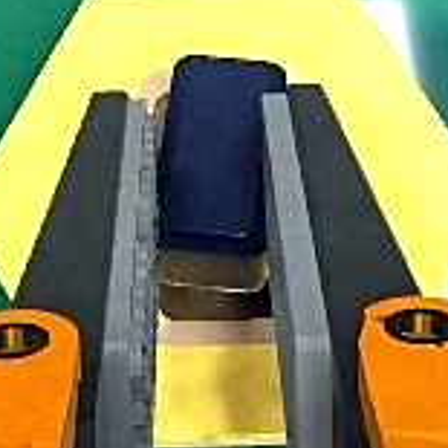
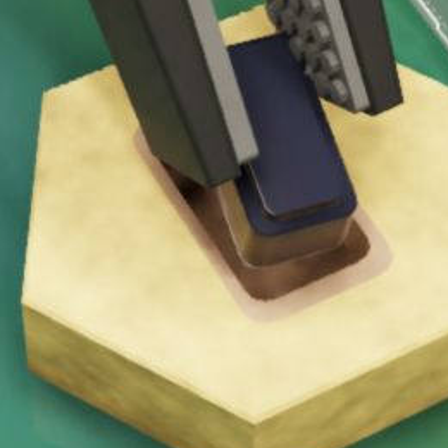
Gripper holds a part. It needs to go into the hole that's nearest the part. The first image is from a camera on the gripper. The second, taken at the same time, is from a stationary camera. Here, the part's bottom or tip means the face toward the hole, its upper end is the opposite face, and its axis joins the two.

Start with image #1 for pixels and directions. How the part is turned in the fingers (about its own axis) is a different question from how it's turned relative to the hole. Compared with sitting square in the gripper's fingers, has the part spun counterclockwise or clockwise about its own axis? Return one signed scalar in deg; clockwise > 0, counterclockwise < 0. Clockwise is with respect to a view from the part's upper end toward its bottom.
9
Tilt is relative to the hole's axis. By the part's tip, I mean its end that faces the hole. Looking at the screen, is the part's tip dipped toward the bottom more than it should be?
Yes
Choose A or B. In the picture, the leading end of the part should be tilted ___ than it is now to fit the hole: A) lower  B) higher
B
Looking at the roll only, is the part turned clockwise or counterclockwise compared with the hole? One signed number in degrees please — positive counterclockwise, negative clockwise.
-9
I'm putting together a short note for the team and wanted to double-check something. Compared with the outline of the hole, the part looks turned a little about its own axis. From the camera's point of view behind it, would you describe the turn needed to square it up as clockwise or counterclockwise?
Counterclockwise
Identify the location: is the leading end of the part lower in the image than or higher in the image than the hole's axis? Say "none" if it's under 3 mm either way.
none
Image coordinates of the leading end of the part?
(220, 191)
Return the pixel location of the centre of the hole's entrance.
(224, 201)
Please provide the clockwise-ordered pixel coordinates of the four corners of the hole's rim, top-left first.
(152, 90), (288, 85), (299, 317), (157, 322)
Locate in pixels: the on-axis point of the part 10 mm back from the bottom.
(219, 155)
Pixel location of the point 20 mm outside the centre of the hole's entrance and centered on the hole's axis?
(221, 168)
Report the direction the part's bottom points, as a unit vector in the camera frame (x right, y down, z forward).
[0.04, 0.52, 0.85]
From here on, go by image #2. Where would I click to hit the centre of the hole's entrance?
(260, 196)
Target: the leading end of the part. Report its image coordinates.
(264, 168)
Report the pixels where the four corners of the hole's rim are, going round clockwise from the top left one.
(146, 141), (264, 92), (378, 252), (256, 307)
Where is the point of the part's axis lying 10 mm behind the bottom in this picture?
(273, 135)
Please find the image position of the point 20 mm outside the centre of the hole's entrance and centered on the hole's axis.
(262, 100)
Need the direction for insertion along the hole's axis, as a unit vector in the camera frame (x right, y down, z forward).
[-0.03, 0.67, 0.74]
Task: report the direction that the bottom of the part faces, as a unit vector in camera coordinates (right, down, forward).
[-0.14, 0.49, 0.86]
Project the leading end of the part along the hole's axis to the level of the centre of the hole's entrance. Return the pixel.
(263, 196)
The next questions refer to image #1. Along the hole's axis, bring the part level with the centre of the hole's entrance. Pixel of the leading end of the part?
(221, 200)
